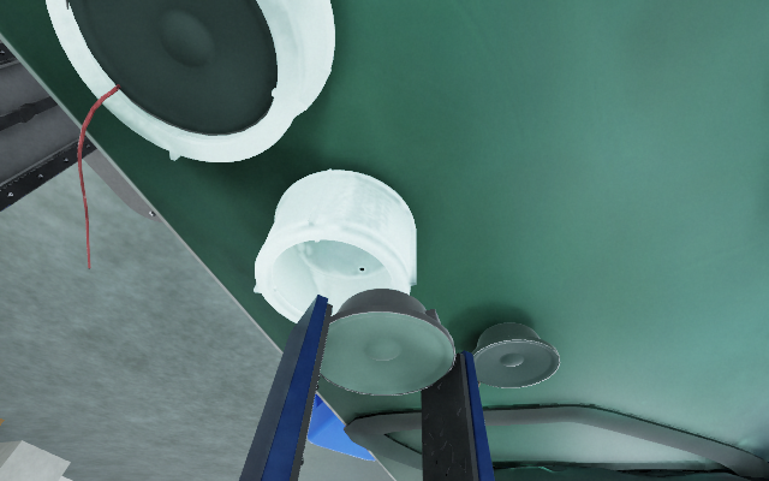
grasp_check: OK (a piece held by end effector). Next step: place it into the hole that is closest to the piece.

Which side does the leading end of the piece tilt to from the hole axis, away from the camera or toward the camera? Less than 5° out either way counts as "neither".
neither
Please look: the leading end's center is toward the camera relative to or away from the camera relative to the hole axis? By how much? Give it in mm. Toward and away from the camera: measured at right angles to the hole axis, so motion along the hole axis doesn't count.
2.0 mm away
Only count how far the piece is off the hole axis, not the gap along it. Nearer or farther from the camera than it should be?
farther
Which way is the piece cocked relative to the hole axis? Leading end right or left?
left
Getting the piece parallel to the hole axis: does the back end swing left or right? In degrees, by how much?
2° left
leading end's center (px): (383, 314)
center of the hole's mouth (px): (332, 288)
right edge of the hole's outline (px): (393, 297)
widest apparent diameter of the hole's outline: 125 px
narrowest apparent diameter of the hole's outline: 83 px
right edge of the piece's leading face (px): (424, 319)
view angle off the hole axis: 49°
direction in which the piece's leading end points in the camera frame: [0.02, -0.63, 0.78]
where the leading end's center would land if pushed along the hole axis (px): (384, 299)
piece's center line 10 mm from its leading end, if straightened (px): (381, 336)
